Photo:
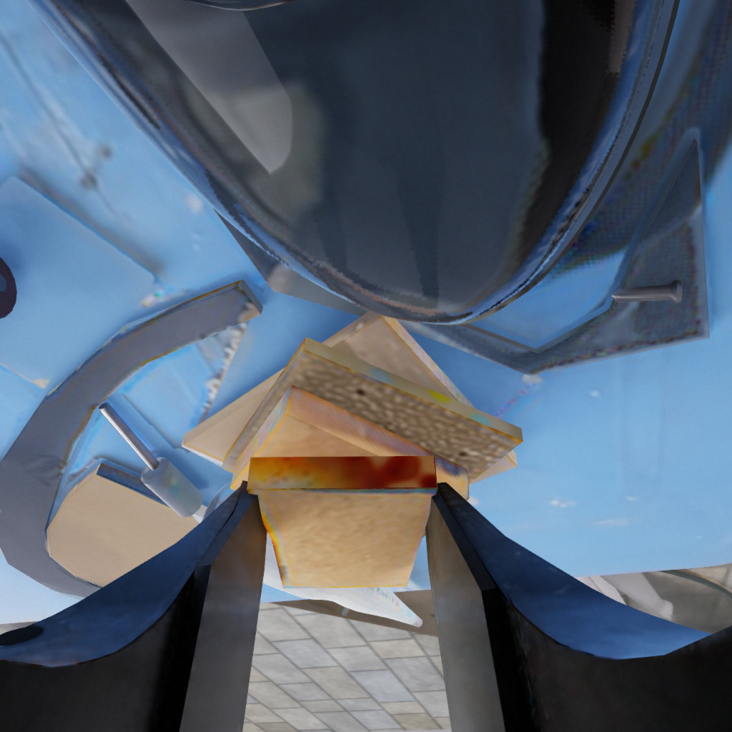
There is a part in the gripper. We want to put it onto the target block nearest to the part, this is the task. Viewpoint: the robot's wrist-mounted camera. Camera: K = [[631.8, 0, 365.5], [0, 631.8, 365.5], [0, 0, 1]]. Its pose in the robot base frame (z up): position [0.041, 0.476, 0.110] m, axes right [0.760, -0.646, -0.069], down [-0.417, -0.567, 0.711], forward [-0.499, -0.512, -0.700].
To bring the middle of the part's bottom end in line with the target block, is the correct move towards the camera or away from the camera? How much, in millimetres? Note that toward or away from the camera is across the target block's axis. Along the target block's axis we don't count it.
Towards, 2 mm
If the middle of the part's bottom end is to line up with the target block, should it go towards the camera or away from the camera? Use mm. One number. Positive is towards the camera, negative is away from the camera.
+2
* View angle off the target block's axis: 57 degrees
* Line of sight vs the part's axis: 63 degrees
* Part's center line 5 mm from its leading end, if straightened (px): [342, 533]
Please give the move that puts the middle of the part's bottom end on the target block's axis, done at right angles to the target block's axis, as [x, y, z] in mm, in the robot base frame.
[2.7, 0.4, 0.0]
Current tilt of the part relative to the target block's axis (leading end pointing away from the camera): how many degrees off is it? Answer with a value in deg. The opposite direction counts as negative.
-4
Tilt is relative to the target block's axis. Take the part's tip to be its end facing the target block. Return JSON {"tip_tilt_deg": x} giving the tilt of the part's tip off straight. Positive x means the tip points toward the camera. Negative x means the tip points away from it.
{"tip_tilt_deg": 4}
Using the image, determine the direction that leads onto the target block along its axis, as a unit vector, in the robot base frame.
[0.00, 0.00, -1.00]
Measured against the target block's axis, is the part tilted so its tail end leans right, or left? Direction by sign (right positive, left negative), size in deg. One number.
+5
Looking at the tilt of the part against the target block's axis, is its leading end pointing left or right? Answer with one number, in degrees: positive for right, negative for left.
-5
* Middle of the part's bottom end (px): [344, 515]
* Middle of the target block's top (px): [353, 491]
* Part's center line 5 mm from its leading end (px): [343, 534]
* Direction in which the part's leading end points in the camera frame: [-0.02, -0.76, 0.65]
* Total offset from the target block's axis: 3 mm
